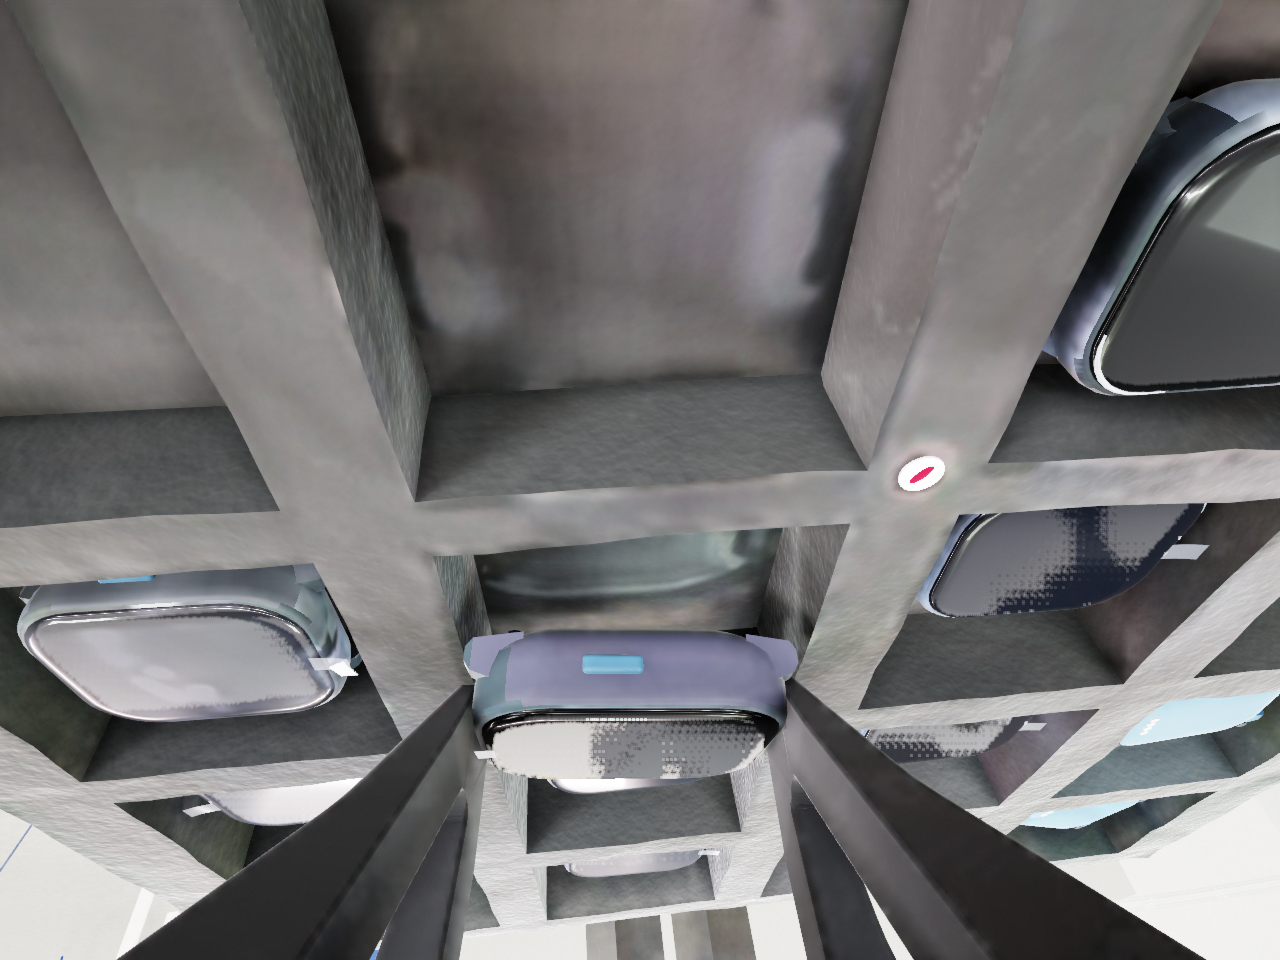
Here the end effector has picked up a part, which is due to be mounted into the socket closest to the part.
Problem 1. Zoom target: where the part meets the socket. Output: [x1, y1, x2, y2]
[150, 220, 890, 960]
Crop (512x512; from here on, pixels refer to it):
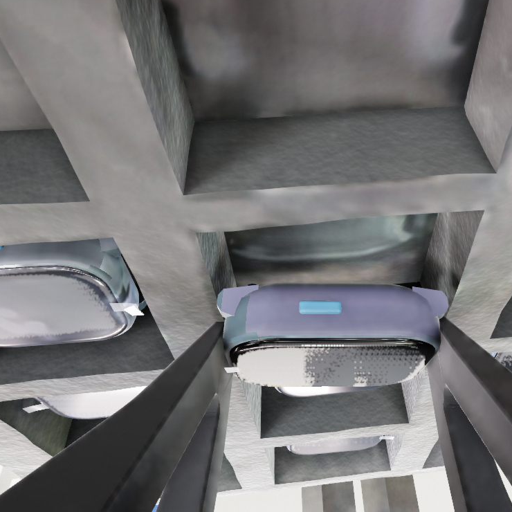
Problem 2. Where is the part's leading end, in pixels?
(329, 305)
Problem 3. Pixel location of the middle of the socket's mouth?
(340, 297)
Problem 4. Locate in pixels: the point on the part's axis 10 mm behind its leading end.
(330, 349)
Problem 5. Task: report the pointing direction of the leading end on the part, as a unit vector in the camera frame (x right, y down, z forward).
[-0.03, -0.81, 0.59]
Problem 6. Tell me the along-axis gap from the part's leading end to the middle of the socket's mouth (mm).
2.7 mm
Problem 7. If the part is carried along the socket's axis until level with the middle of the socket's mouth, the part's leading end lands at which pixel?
(328, 295)
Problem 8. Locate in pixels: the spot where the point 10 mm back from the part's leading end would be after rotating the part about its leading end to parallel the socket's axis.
(334, 346)
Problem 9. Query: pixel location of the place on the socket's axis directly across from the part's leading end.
(341, 307)
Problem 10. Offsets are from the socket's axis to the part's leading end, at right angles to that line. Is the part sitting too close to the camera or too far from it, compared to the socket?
Too close
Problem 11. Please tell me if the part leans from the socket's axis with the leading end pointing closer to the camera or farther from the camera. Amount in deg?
closer, 8°
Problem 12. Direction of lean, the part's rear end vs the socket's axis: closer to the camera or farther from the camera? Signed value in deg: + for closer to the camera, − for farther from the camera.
-8
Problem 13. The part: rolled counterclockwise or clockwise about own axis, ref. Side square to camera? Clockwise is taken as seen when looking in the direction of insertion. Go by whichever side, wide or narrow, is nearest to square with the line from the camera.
clockwise
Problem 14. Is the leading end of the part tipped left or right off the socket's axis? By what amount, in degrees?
right, 5°
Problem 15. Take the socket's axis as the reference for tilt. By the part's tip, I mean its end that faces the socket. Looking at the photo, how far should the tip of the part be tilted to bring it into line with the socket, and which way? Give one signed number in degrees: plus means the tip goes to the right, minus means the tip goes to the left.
-5°
